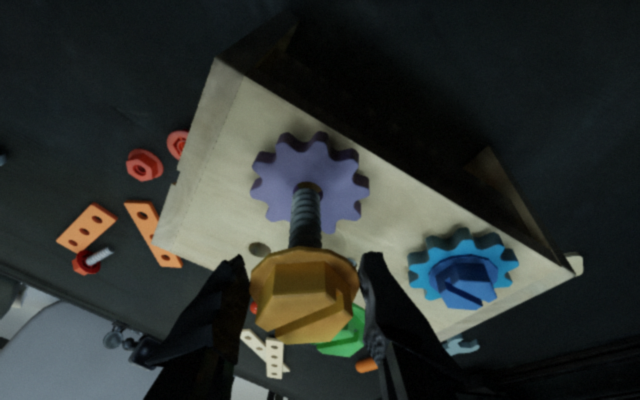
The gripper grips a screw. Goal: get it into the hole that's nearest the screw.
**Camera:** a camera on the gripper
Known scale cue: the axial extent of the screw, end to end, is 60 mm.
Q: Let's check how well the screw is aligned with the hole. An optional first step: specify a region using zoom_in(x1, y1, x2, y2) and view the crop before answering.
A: zoom_in(200, 170, 350, 320)
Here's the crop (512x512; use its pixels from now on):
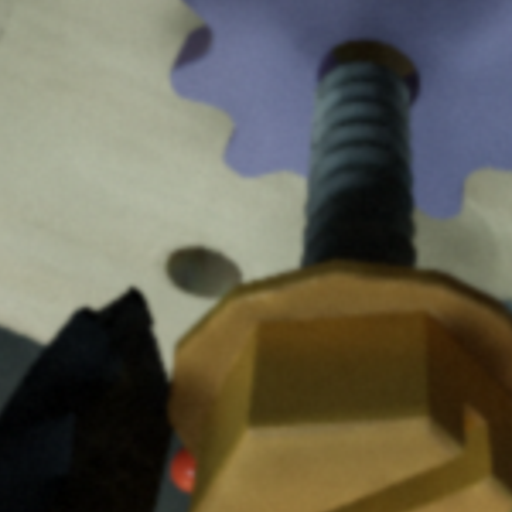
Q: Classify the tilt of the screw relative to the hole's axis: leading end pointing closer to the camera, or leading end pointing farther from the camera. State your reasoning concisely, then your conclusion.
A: If it were straight, the screw would be seen about 40° from end-on
It's seen about 36° from end-on
Its tail end leans 40 - 36 = 4° closer to the camera, so its leading end points farther from the camera
Answer: farther
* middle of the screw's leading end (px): [365, 91]
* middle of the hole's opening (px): [368, 81]
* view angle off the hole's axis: 39°
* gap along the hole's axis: 4.0 mm
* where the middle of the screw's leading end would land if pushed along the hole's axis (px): [369, 71]
